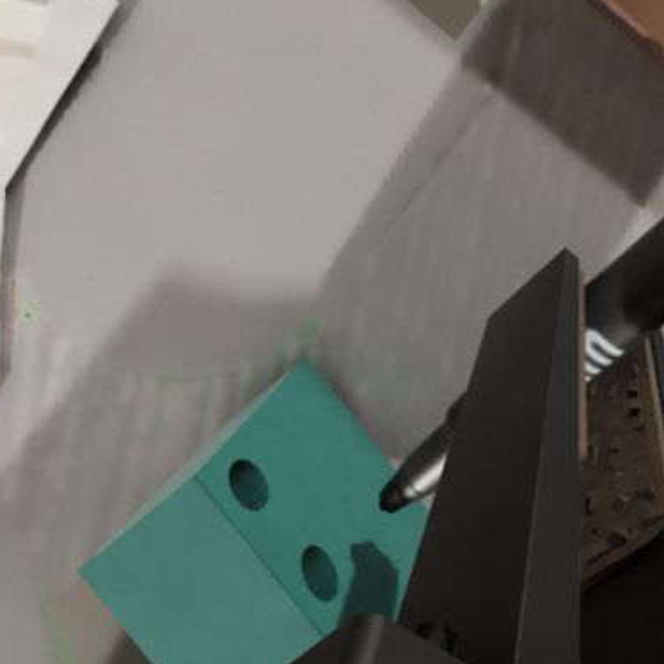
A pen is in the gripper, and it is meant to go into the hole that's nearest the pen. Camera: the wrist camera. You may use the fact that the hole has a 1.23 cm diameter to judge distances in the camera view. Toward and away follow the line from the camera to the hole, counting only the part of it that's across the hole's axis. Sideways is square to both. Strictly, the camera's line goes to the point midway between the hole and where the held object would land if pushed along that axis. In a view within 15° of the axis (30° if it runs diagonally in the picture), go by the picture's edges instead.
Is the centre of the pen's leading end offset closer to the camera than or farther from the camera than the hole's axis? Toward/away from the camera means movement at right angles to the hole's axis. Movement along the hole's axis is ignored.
farther
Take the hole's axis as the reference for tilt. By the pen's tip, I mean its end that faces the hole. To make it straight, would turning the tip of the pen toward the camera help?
Yes
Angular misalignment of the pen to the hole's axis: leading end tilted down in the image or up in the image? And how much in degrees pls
up, 1 degree
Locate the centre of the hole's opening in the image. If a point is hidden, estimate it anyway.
[320, 572]
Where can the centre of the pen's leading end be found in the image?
[381, 506]
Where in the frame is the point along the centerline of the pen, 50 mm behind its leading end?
[513, 396]
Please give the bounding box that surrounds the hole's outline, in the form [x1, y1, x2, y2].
[301, 545, 338, 602]
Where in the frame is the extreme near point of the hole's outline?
[306, 584]
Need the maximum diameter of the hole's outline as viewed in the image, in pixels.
59 px
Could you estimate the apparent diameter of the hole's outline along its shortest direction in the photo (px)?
33 px
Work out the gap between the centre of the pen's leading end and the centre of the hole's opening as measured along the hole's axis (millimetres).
15 mm
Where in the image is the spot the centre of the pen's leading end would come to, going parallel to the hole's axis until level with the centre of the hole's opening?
[330, 551]
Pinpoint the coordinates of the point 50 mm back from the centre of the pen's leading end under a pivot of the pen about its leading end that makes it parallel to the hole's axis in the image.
[537, 368]
